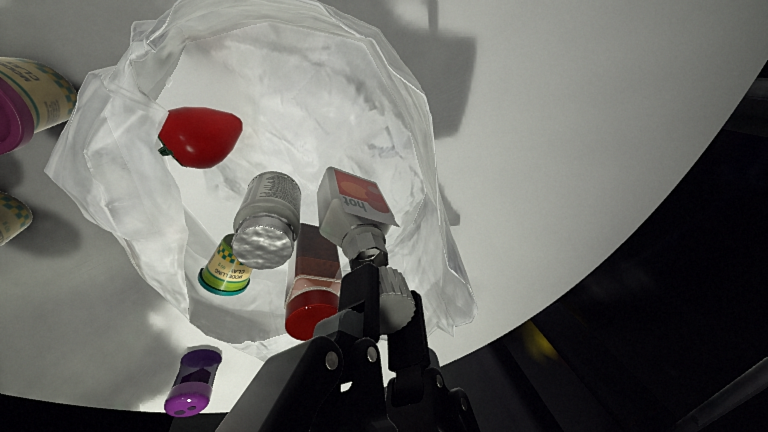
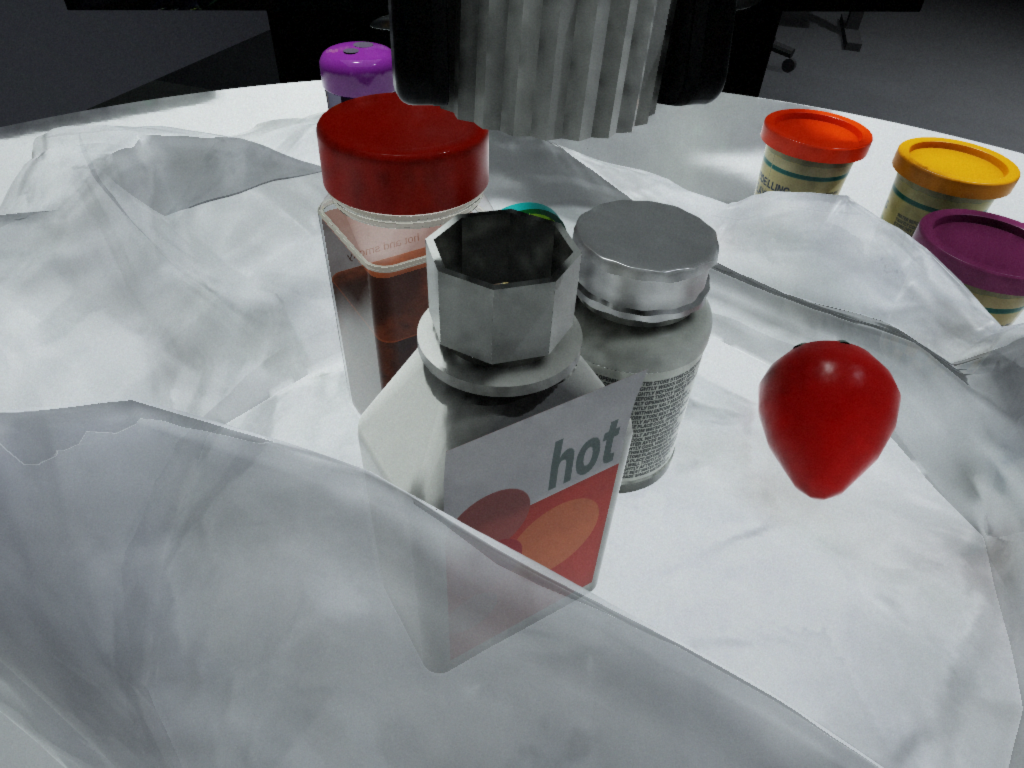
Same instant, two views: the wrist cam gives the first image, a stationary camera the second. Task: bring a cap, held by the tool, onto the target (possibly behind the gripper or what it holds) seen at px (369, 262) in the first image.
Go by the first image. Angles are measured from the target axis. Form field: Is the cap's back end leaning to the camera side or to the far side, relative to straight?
The back end leans 2° to the camera side.

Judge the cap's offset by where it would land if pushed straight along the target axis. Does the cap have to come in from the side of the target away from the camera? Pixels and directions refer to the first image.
No

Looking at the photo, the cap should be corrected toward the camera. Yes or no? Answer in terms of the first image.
No
